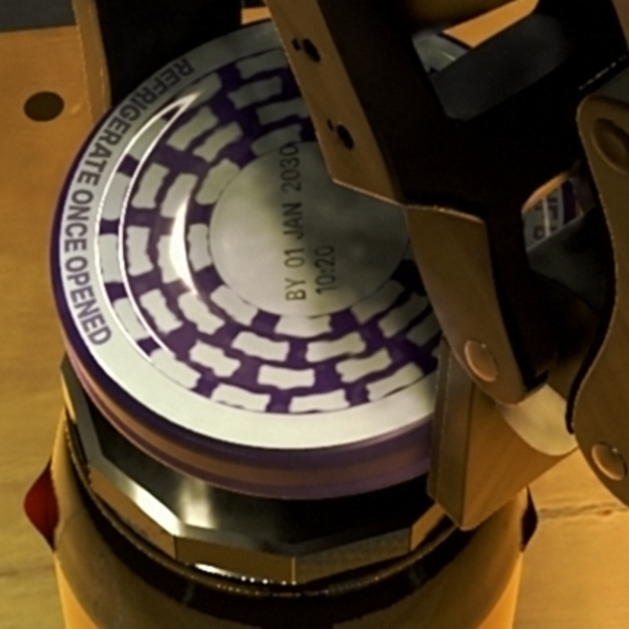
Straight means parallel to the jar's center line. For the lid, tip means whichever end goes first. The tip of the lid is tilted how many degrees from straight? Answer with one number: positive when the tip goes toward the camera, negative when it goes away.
-6°
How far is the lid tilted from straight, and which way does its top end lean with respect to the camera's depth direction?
6 degrees, top end toward the camera
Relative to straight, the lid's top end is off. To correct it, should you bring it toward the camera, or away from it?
away
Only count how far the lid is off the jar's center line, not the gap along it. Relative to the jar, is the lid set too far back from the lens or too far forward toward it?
Too far forward toward the lens, 0.6 mm.
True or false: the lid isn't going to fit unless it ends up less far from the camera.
False
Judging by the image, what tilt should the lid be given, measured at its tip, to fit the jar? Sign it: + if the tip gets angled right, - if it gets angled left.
-8°
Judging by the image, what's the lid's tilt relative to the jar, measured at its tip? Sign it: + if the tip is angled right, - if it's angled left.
8°
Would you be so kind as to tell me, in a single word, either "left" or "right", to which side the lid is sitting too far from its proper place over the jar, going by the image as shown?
right
